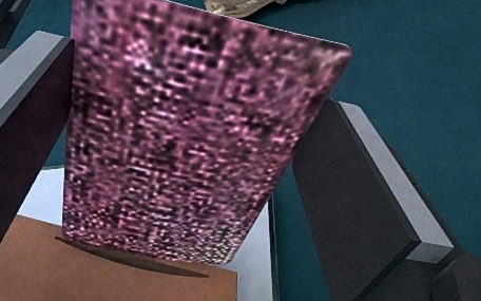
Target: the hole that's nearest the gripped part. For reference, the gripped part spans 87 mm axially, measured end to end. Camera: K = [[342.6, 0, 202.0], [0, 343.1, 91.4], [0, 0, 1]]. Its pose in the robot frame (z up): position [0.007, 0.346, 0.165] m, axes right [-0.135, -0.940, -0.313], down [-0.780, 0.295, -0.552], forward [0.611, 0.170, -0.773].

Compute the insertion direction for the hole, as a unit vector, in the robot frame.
[0.00, 0.70, -0.71]
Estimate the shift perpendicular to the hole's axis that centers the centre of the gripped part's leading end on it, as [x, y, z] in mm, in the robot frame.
[0.1, 0.4, 0.4]
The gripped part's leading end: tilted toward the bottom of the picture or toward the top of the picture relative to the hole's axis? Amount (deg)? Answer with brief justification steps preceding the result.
Leading end at [147, 254]
50 mm back along its center line: [180, 150]
If it were straight, that would be at [216, 194]
The difference has a component of 39.3 px toward the top of the picture
At about 3.69 px/mm, that's 39.3 / 3.69 = 10.7 mm
Its tail end leans asin(10.7 / 50) = 12° that way, so its leading end points toward the bottom of the picture
Final answer: Down, 12°
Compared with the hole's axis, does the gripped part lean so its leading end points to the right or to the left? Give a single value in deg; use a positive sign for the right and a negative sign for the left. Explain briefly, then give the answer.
Leading end at [147, 254]
50 mm back along its center line: [180, 150]
If it were straight, that would be at [216, 194]
The difference has a component of 34.0 px to the left
At about 3.81 px/mm, that's 34.0 / 3.81 = 8.9 mm
Its tail end leans asin(8.9 / 50) = 10° that way, so its leading end points to the right
Final answer: +10
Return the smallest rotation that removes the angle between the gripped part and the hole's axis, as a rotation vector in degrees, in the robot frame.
[8, -10, -10]
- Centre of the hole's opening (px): [136, 262]
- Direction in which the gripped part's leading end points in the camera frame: [-0.26, 0.79, 0.56]
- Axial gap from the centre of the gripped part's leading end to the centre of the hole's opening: 10.5 mm
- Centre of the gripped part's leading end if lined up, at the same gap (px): [146, 253]
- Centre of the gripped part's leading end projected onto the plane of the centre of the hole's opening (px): [138, 262]
